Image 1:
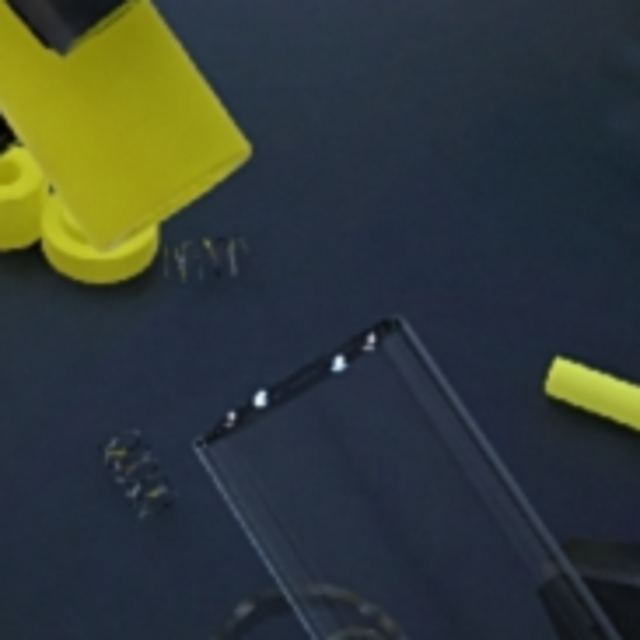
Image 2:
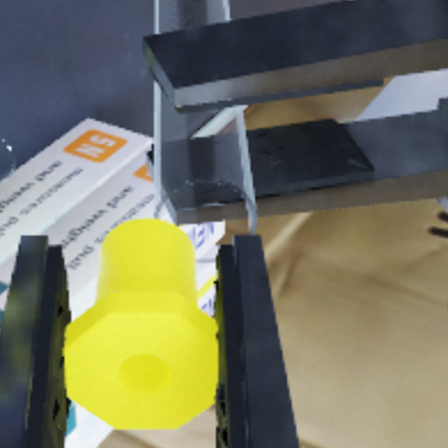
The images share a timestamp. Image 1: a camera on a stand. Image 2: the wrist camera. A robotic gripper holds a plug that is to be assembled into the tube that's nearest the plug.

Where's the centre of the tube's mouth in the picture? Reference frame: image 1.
[295, 378]
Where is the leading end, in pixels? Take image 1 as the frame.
[176, 204]
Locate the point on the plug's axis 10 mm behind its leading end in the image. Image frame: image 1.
[110, 108]
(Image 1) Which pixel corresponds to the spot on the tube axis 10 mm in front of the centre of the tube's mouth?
[222, 265]
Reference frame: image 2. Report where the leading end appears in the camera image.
[147, 255]
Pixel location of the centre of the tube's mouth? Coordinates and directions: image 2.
[205, 222]
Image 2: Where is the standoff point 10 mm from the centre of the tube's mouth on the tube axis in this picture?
[207, 255]
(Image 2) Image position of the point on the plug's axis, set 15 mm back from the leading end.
[145, 314]
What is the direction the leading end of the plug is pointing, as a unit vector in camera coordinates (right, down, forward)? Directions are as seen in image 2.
[0.02, -0.55, 0.83]
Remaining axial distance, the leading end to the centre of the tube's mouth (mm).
16.7 mm
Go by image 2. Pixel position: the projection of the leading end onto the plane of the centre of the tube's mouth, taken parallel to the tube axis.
[148, 200]
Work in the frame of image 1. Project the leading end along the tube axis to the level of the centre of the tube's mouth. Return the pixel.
[287, 375]
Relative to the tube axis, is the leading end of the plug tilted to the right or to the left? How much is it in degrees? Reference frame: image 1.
Right, 1 deg
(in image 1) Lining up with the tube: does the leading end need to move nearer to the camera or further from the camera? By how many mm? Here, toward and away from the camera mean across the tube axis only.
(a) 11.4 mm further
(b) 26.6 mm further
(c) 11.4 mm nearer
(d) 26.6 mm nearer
c
